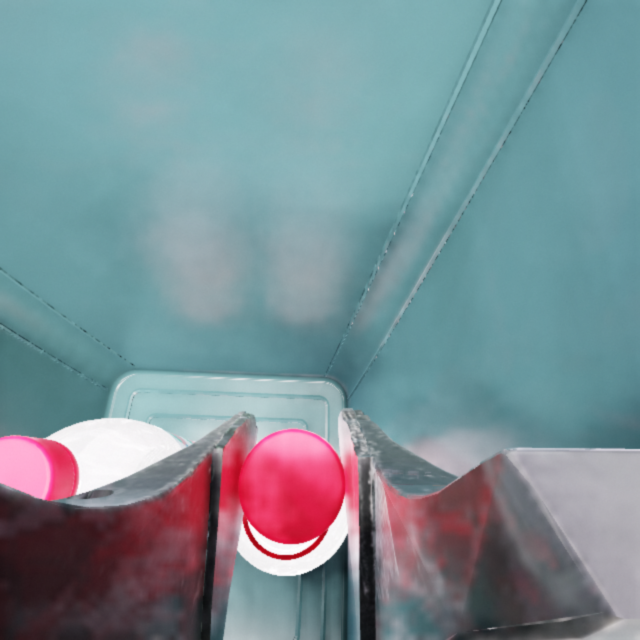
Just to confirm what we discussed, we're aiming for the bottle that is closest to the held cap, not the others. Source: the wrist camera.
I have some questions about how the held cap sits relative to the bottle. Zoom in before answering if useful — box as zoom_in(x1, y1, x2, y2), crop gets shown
zoom_in(130, 360, 400, 630)
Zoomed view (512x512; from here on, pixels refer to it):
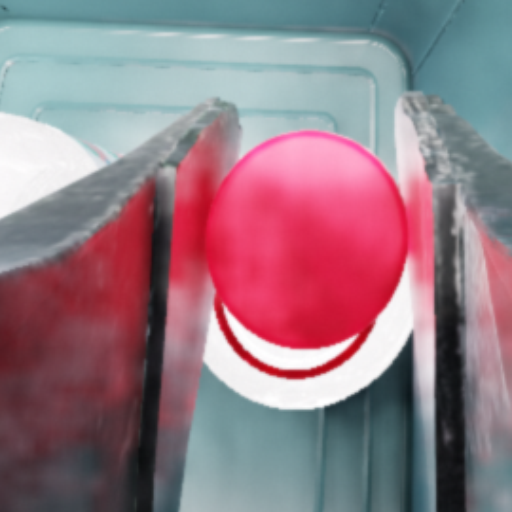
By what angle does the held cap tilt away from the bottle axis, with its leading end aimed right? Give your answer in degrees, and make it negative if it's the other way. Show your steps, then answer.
Leading end at (313, 229)
10 mm back along its center line: (308, 234)
If it were straight, that would be at (313, 229)
The difference has a component of 5.7 px left
At about 6.46 px/mm, that's 5.7 / 6.46 = 0.9 mm
Its tail end leans asin(0.9 / 10) = 5° that way, so its leading end points right
=> 5
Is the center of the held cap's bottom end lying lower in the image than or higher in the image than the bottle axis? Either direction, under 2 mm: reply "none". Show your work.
Leading end at (313, 229), bottle at (297, 285)
Gap along the axis ≈ 3.2 mm
Pushed straight on, it lands at (313, 229)
Its miss has a component of 56.0 px up in the image
Scale that way ≈ 6.47 px/mm
Offset = 56.0 / 6.47 = 8.7 mm
=> Higher
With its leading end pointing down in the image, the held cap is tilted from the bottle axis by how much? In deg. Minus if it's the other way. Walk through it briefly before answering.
Leading end at (313, 229)
10 mm back along its center line: (308, 234)
If it were straight, that would be at (313, 229)
The difference has a component of 4.9 px down in the image
At about 6.98 px/mm, that's 4.9 / 6.98 = 0.7 mm
Its tail end leans asin(0.7 / 10) = 4° that way, so its leading end points up in the image
=> -4
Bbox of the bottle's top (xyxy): [223, 206, 370, 370]
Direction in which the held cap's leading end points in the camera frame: [0.03, 0.31, 0.95]
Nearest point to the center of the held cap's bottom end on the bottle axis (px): (297, 286)
